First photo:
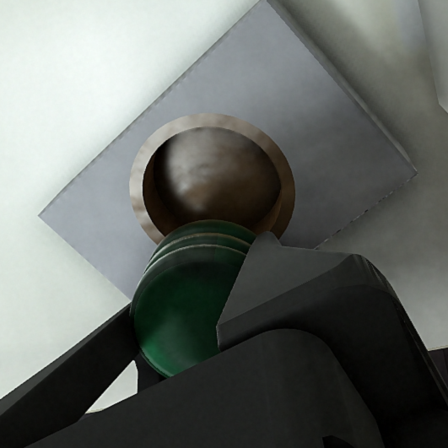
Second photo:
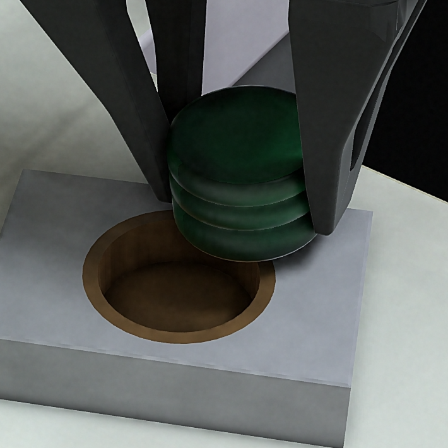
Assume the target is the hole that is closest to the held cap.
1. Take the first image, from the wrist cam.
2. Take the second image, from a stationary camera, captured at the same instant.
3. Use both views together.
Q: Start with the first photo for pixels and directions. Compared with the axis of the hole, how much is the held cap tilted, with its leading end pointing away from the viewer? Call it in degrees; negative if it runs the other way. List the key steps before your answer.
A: If it were straight, the held cap would be seen about 32° from end-on
It's seen about 27° from end-on
Its rear end leans 32 - 27 = 5° toward the viewer, so its leading end points away from the viewer
Answer: 5
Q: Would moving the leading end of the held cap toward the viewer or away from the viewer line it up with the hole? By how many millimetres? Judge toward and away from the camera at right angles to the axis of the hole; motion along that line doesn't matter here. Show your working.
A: The first photo: leading end at x=213, y=280, hole at x=211, y=194
The second photo: leading end at x=250, y=209, hole at x=178, y=274
Let g be the gap along the axis, d the offset away from the first photo's camera, and s the offset to the right in the first photo
s ≈ 6.1 mm
In the first photo it looks 21.0 mm out along the axis: 0.41 g + 0.91 d - 0.05 s = 21.0
In the second photo it looks 14.9 mm out along the axis: 0.72 g + 0.3 d + 0.63 s = 14.9
Solving: g = 6.9 mm, d = 20.3 mm
Answer: Toward, 20.3 mm
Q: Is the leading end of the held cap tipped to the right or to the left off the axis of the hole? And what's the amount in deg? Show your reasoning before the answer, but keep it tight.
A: Leading end at x=213, y=280
20 mm back along its center line: x=207, y=320
If it were straight, that would be at x=203, y=326
The difference has a component of 2.2 px to the right
At about 4.42 px/mm, that's 2.2 / 4.42 = 0.5 mm
Its rear end leans asin(0.5 / 20) = 1° that way, so its leading end points to the left
Answer: Left, 1°
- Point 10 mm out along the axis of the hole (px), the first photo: x=206, y=210
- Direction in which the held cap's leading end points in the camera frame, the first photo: [0.05, -0.34, 0.94]
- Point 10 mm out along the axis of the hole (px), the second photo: x=179, y=240
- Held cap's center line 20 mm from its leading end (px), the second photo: x=247, y=141
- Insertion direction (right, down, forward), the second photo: [0.03, 0.74, 0.67]
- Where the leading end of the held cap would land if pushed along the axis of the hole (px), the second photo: x=249, y=232
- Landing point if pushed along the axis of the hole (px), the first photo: x=216, y=266
